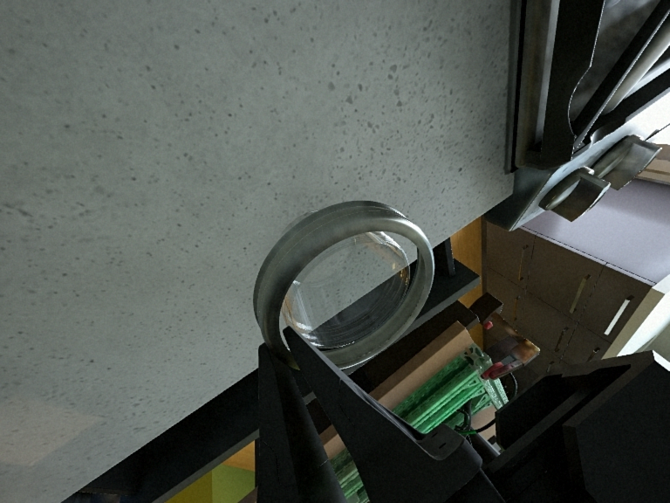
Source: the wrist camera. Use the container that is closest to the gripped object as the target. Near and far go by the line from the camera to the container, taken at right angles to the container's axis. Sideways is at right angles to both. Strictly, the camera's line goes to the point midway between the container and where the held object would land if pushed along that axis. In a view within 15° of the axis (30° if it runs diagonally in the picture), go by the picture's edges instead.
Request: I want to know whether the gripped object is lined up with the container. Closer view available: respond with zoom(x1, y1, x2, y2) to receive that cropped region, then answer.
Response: zoom(140, 80, 500, 440)
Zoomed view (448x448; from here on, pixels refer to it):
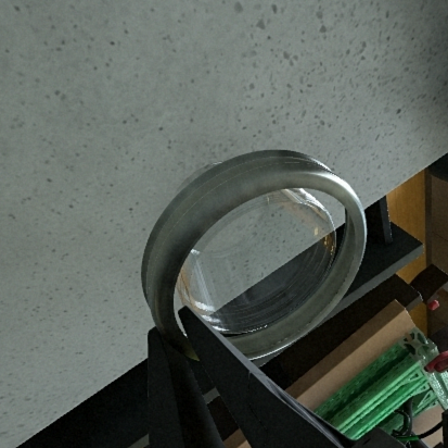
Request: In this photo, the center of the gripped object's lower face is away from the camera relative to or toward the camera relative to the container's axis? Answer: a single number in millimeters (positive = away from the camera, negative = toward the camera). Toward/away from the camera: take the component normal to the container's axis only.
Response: -25.5
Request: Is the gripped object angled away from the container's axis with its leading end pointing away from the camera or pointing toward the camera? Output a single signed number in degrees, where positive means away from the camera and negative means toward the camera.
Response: 2
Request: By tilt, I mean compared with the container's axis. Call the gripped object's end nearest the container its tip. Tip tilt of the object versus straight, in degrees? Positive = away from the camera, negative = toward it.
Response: +2°
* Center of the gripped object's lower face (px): [256, 257]
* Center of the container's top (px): [267, 273]
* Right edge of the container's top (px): [335, 223]
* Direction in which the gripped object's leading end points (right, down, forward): [-0.40, -0.46, 0.79]
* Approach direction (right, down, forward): [-0.40, -0.49, 0.77]
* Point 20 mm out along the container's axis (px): [288, 303]
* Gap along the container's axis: 10.8 mm
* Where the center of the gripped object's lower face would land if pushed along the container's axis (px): [245, 242]
